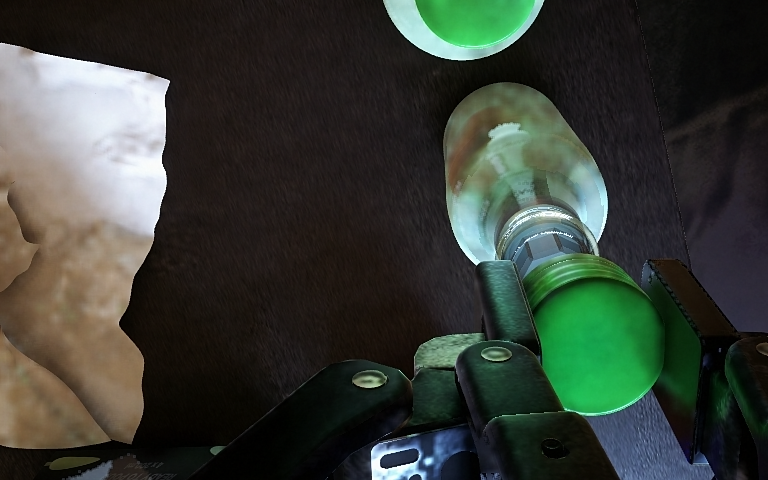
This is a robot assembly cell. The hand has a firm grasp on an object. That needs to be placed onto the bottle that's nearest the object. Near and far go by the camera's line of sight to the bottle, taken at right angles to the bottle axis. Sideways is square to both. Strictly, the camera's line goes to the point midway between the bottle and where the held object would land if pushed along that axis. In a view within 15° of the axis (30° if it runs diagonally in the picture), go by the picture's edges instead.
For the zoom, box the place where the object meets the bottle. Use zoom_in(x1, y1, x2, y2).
zoom_in(468, 140, 768, 440)
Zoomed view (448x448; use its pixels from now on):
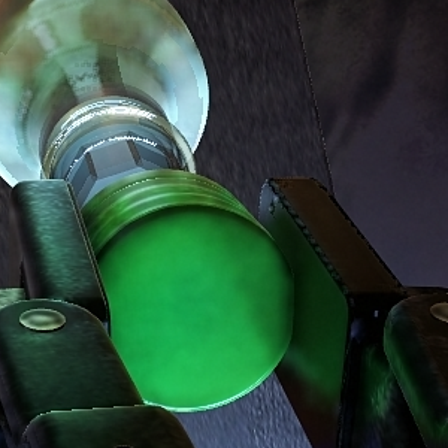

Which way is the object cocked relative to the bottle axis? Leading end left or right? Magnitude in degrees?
left, 4°

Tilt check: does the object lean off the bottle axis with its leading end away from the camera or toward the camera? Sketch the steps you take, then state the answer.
Leading end at (160, 265)
10 mm back along its center line: (175, 290)
If it were straight, that would be at (172, 299)
The difference has a component of 7.2 px toward the camera
At about 7.5 px/mm, that's 7.2 / 7.5 = 1.0 mm
Its tail end leans asin(1.0 / 10) = 6° that way, so its leading end points away from the camera
Answer: away

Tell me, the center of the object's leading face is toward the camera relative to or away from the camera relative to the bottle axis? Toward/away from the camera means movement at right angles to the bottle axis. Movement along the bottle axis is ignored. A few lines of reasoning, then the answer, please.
Leading end at (160, 265), bottle at (133, 221)
Gap along the axis ≈ 32.7 mm
Pushed straight on, it lands at (126, 179)
Its miss has a component of 41.8 px toward the camera
Scale that way ≈ 6.09 px/mm
Offset = 41.8 / 6.09 = 6.9 mm
Answer: toward
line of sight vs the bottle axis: 23°
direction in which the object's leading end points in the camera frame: [0.03, -0.21, 0.98]
